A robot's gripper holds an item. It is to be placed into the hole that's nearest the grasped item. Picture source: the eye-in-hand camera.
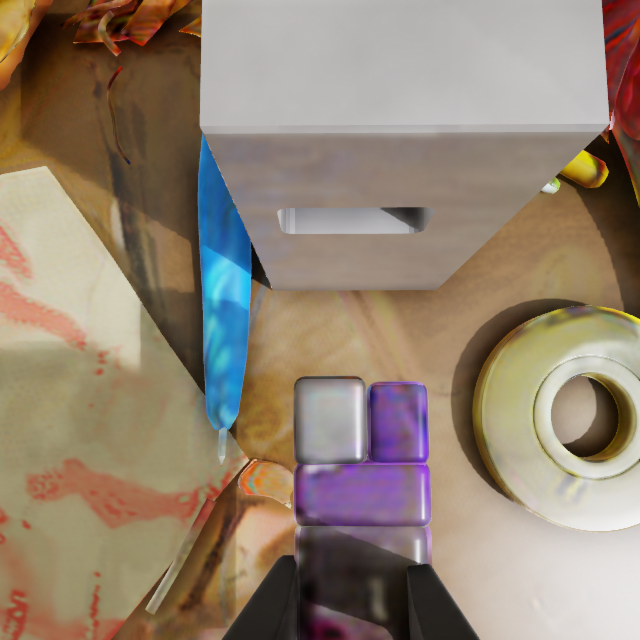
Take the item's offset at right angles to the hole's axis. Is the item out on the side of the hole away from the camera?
Yes
